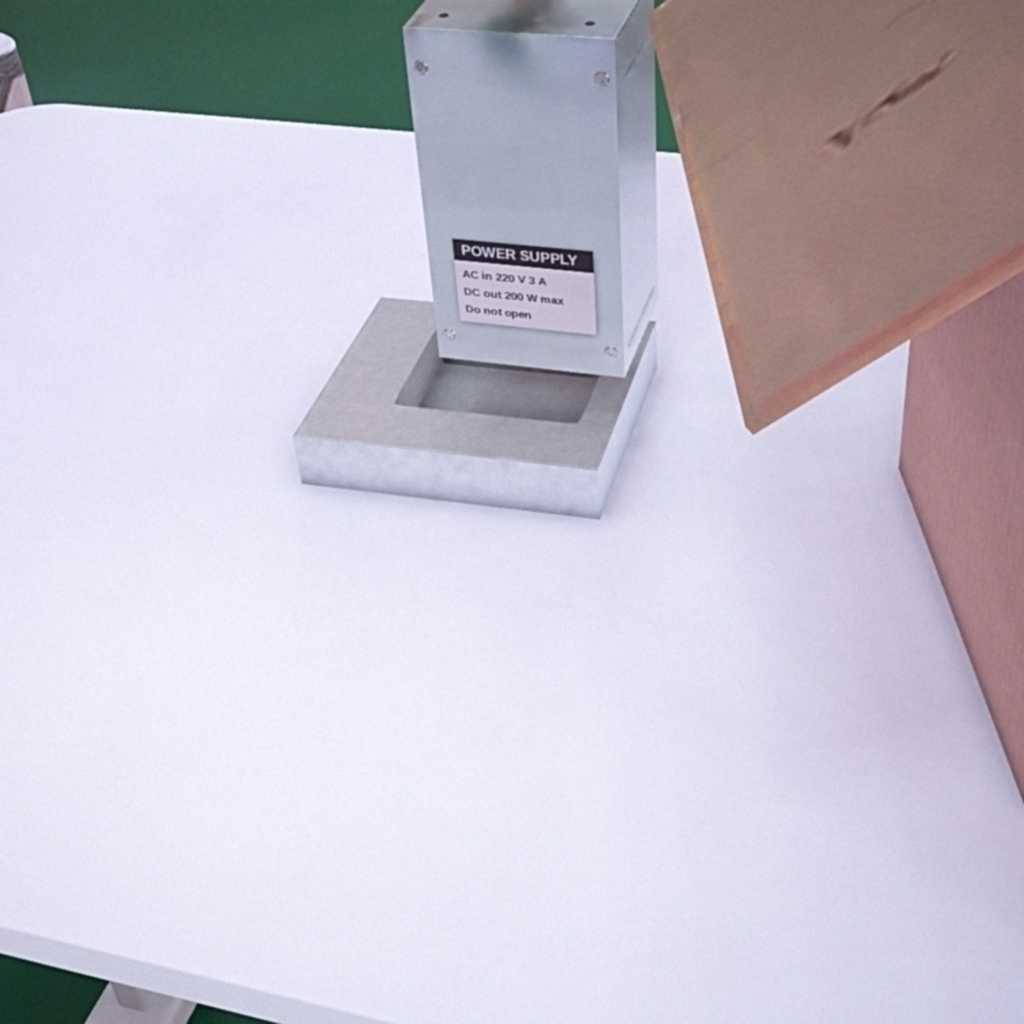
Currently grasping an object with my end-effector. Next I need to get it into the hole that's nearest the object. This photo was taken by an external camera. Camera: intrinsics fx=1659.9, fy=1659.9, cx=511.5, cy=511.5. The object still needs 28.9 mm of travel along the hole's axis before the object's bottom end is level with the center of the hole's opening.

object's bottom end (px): (550, 327)
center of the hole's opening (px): (504, 372)
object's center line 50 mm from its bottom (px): (544, 228)
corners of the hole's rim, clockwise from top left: (437, 325), (613, 341), (579, 424), (392, 404)
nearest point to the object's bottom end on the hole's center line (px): (500, 319)
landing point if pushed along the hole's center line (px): (554, 381)

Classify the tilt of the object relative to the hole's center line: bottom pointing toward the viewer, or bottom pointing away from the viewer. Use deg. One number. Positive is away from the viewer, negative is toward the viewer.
0

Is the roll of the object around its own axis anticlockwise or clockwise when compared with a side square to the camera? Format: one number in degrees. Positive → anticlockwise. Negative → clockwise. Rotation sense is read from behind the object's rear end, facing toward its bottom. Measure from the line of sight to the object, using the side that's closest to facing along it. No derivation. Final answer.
-18

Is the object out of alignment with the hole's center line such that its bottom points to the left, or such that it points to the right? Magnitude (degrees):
0 degrees

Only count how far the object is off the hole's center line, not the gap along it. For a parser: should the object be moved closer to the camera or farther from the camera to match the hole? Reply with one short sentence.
It should be moved farther from the camera.

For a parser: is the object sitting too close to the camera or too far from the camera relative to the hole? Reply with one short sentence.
It is too close to the camera.

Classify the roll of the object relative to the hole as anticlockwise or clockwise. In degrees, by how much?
clockwise, 1 degree
